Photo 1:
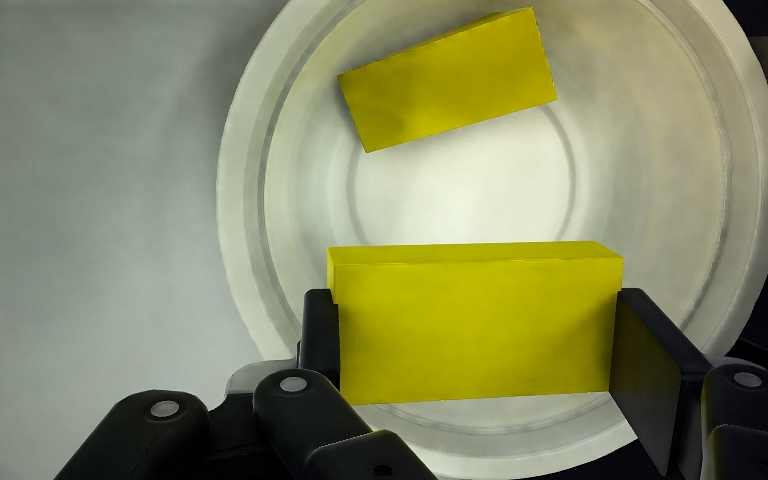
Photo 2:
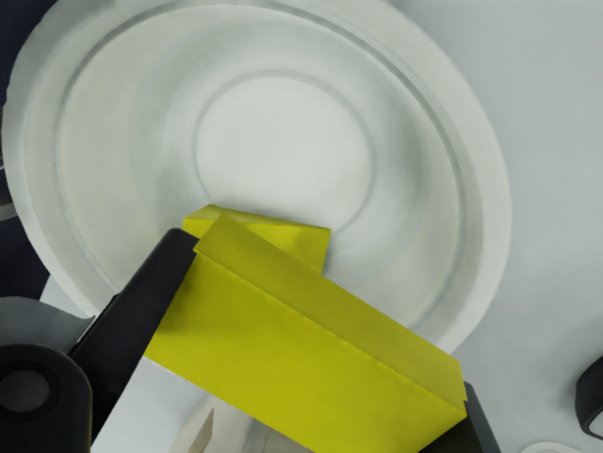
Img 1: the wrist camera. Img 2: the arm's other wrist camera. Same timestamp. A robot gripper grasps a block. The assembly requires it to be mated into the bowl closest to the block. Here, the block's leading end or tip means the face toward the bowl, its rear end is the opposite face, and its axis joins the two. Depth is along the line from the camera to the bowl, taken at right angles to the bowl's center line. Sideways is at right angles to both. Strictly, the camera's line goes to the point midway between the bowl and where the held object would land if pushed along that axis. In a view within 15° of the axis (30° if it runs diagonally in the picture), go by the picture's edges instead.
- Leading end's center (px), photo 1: (462, 308)
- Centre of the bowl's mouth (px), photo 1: (512, 204)
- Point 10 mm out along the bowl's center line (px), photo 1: (524, 208)
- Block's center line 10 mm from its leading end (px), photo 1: (474, 323)
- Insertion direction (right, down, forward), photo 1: [-0.13, -0.15, 0.98]
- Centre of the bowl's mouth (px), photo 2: (237, 246)
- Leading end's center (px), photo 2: (307, 331)
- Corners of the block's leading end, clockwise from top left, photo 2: (221, 211), (460, 360), (376, 428), (165, 305)
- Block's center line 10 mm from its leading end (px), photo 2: (300, 365)
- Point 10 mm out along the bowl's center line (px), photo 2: (226, 266)
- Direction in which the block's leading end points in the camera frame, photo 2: [0.17, -0.46, 0.87]
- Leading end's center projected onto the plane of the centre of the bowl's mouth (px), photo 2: (329, 242)
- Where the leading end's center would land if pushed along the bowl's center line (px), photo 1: (431, 277)
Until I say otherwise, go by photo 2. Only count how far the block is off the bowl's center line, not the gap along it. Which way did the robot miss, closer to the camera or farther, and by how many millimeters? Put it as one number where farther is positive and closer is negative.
-14.5 mm
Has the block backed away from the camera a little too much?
No
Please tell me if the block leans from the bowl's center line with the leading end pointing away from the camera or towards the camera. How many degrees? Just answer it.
Away, 5 degrees
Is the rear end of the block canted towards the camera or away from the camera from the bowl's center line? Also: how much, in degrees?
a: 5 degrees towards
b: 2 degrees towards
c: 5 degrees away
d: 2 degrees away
a
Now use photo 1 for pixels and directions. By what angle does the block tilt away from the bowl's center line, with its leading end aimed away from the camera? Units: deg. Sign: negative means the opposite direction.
-4
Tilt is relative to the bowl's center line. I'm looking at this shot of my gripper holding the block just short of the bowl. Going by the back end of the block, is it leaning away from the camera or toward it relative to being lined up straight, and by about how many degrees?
Away from the camera, 4°
